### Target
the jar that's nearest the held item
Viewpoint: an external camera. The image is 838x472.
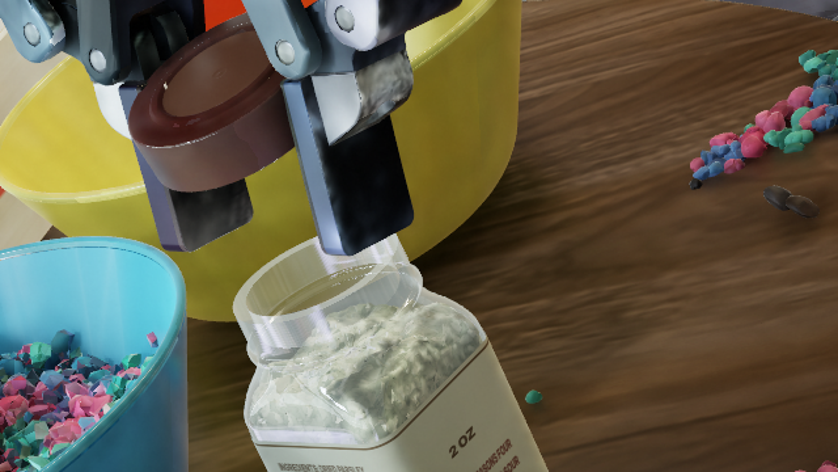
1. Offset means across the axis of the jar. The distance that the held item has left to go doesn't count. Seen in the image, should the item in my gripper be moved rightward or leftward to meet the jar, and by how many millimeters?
Leftward, 1.6 mm
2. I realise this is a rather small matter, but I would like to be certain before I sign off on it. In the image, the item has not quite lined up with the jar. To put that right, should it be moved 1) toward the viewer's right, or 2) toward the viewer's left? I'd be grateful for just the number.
2
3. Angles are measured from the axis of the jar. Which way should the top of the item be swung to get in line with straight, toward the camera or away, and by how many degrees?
Away from the camera, 7°
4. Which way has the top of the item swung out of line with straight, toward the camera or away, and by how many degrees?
Toward the camera, 7°
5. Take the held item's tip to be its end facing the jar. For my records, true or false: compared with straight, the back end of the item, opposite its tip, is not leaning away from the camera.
True
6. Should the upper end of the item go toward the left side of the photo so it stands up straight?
No
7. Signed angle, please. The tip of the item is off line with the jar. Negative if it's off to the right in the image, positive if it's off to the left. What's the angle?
-7°
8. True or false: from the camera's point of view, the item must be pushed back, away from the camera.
False
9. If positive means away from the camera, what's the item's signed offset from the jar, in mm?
+2.1 mm
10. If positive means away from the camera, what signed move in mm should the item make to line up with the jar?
-2.1 mm
